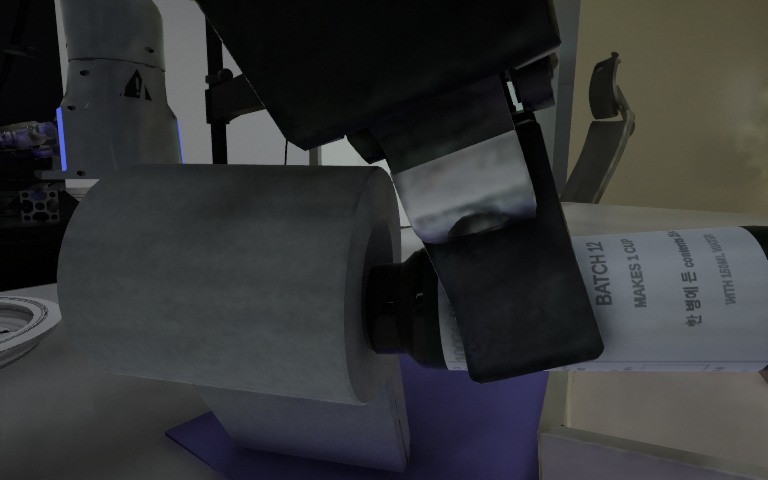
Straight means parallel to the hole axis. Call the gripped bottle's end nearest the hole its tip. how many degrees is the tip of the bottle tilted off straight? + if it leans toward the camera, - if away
-3°
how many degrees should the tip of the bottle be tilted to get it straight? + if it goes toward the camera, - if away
+3°
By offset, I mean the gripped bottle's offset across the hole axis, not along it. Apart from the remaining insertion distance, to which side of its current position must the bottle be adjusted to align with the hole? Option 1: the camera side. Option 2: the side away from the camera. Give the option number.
2
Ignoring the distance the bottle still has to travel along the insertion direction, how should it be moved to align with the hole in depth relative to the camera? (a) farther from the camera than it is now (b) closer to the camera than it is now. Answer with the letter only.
a
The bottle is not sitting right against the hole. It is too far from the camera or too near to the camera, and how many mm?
Too near to the camera, by 3.3 mm.
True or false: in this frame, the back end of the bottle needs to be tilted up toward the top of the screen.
False
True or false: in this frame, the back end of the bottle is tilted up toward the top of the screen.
True
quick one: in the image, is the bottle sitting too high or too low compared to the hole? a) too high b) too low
b
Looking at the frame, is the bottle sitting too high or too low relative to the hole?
Too low
